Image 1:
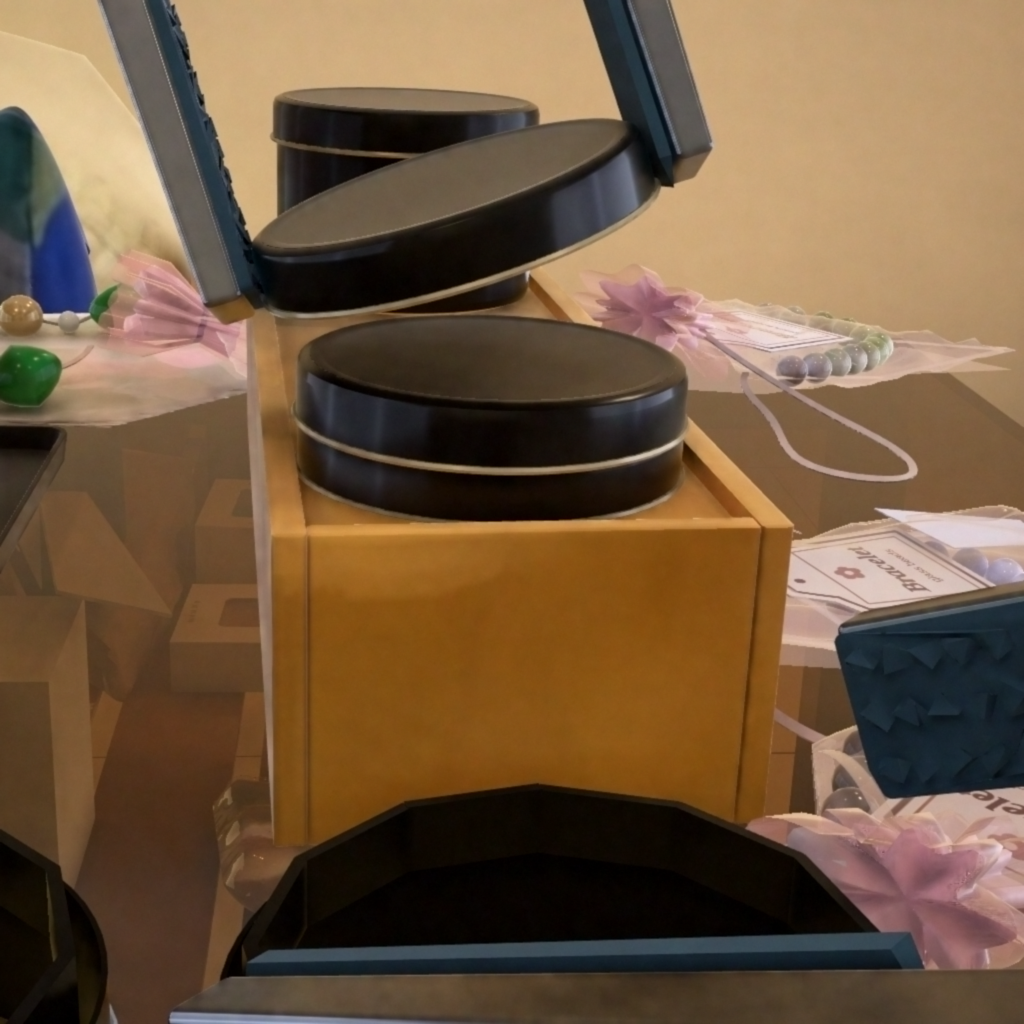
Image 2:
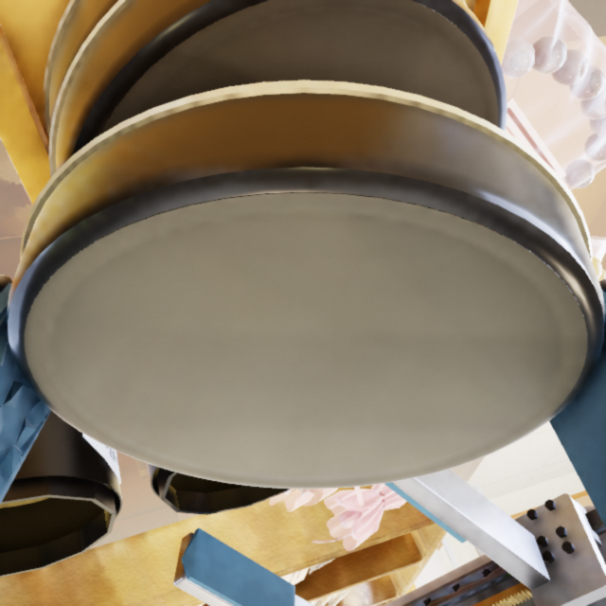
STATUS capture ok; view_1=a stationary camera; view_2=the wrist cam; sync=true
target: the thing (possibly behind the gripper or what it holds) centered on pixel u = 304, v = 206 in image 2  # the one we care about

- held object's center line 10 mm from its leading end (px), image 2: (305, 387)
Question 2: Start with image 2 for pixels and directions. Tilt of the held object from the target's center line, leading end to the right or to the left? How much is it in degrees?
18° right
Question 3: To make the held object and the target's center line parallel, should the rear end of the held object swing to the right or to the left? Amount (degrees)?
18° right
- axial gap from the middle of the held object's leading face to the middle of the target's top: 18.8 mm
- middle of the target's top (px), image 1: (493, 353)
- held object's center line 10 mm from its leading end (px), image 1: (442, 182)
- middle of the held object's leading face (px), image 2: (305, 317)
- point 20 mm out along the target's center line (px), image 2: (354, 310)
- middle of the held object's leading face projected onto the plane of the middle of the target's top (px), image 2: (264, 218)
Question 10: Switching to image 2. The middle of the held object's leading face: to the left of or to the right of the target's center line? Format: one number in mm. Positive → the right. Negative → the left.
-6.0
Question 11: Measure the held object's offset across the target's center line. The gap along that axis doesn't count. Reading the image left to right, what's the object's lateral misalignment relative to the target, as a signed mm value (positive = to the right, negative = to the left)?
-6.0 mm
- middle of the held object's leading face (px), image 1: (460, 241)
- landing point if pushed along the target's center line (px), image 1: (457, 354)
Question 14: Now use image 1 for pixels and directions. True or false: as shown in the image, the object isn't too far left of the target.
False
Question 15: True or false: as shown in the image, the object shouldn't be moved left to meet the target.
True
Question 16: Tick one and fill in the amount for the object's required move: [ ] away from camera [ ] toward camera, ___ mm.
Away from camera, 1.4 mm
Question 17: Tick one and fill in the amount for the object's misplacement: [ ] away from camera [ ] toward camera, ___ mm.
Toward camera, 1.4 mm
